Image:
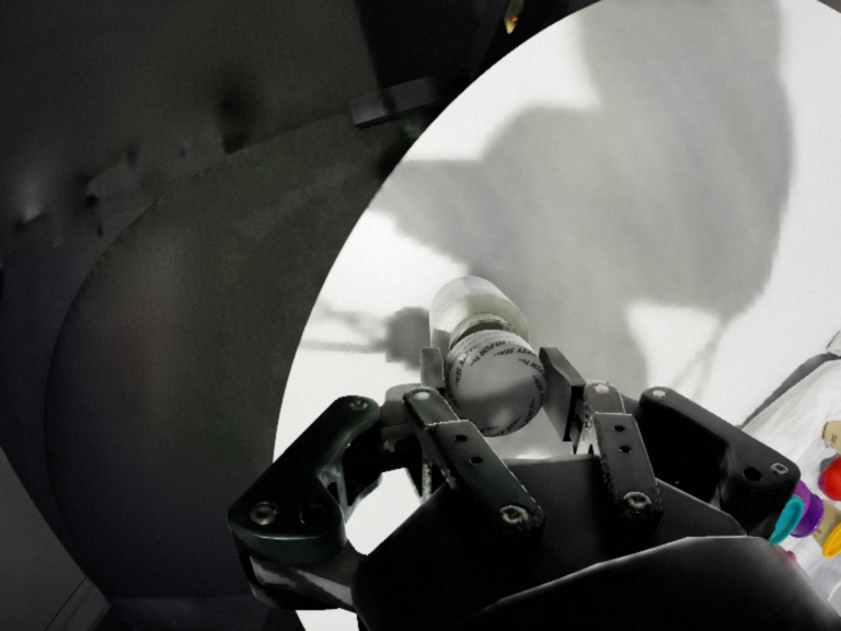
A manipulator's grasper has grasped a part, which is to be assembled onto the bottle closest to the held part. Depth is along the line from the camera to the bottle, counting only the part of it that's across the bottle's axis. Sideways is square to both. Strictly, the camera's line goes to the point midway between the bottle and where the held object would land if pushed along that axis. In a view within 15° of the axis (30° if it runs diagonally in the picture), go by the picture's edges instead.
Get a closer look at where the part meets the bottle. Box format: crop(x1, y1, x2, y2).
crop(400, 290, 560, 450)
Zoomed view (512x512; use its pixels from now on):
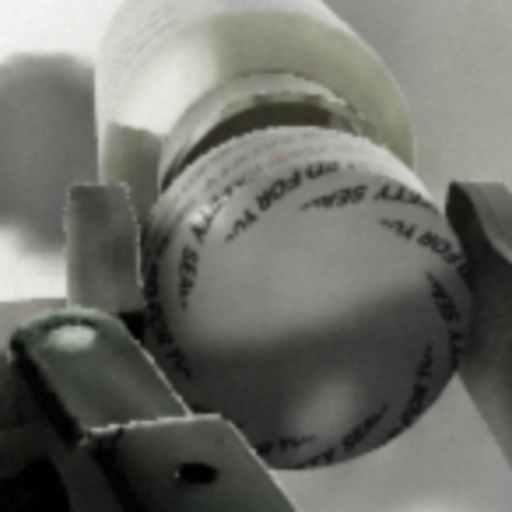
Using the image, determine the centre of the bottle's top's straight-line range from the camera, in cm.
18.2 cm
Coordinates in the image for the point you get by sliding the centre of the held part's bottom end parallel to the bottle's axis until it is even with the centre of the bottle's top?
(277,247)
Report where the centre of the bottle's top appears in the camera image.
(282,215)
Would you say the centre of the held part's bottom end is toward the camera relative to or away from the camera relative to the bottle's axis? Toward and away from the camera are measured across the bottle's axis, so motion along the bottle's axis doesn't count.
Away
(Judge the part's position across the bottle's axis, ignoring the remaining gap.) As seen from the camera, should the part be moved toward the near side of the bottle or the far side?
near
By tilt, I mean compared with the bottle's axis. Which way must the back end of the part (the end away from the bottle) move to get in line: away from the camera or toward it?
Toward it
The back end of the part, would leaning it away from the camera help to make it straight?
No
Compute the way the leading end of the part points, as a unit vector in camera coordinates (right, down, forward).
[-0.02, -0.29, 0.96]
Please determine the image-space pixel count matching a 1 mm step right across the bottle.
7.7
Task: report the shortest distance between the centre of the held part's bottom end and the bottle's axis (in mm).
4.4 mm
